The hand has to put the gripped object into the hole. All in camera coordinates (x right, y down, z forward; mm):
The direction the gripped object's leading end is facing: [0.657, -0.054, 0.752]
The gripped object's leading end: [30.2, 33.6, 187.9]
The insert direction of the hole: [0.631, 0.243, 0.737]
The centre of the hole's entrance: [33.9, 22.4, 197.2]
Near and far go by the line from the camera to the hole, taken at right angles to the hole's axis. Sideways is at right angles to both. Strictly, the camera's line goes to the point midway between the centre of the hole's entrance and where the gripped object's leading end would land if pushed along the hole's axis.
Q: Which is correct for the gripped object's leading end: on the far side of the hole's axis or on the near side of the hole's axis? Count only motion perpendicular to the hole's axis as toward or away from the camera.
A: near side
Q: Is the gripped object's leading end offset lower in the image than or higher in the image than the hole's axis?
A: lower
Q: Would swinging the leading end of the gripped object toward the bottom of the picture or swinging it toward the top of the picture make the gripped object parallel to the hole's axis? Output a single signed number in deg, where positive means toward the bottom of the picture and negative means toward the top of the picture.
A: 17.1
